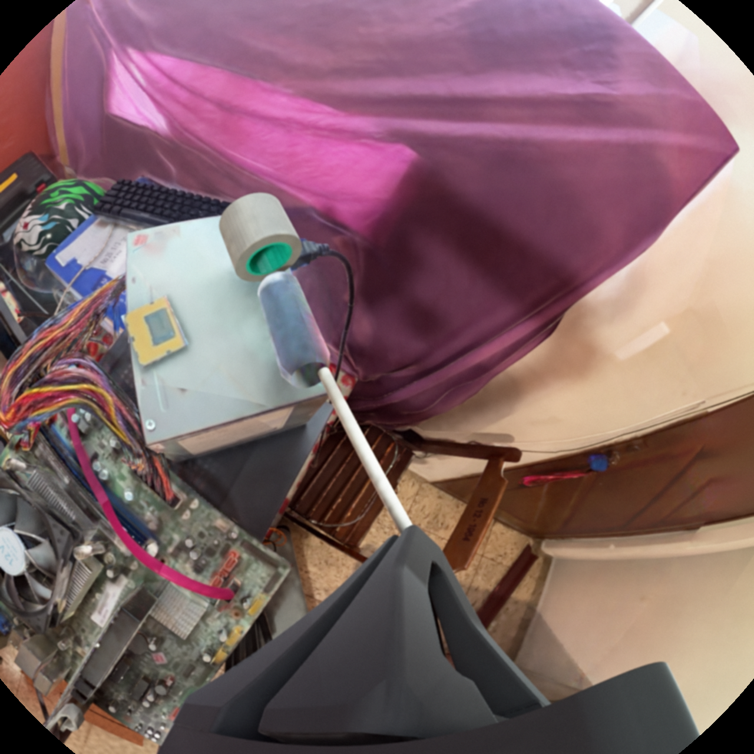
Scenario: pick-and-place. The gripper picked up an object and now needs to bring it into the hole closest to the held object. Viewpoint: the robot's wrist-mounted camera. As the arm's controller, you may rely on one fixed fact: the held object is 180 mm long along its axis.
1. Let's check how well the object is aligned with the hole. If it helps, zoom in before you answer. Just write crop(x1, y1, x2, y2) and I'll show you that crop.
crop(160, 200, 400, 440)
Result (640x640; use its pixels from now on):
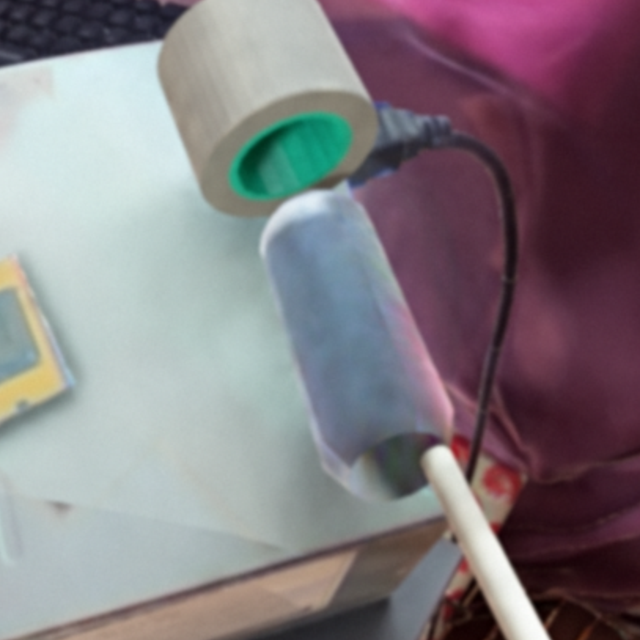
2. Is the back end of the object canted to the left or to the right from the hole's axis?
Left
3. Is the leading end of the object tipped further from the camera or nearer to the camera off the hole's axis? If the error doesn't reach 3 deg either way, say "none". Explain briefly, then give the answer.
If it were straight, the object would be seen about 59° from end-on
It's seen about 37° from end-on
Its back end leans 59 - 37 = 22° nearer to the camera, so its leading end points further from the camera
Answer: Further
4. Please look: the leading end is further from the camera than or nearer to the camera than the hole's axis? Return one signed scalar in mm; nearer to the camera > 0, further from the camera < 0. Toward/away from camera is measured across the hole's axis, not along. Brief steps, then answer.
Leading end at x=311, y=225, hole at x=291, y=157
Gap along the axis ≈ 13.9 mm
Pushed straight in, it lands at x=286, y=173
Its miss has a component of 12.3 px further from the camera
Scale that way ≈ 2.73 px/mm
Offset = 12.3 / 2.73 = 4.5 mm
Answer: -4.5
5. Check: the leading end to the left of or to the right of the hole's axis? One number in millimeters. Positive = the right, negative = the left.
-2.2
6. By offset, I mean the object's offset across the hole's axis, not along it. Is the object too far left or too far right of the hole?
left
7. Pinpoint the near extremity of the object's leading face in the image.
x=295, y=190
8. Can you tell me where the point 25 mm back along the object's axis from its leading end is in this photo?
x=341, y=303
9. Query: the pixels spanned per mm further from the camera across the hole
2.8
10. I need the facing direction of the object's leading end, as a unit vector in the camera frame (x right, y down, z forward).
[-0.42, -0.75, 0.51]
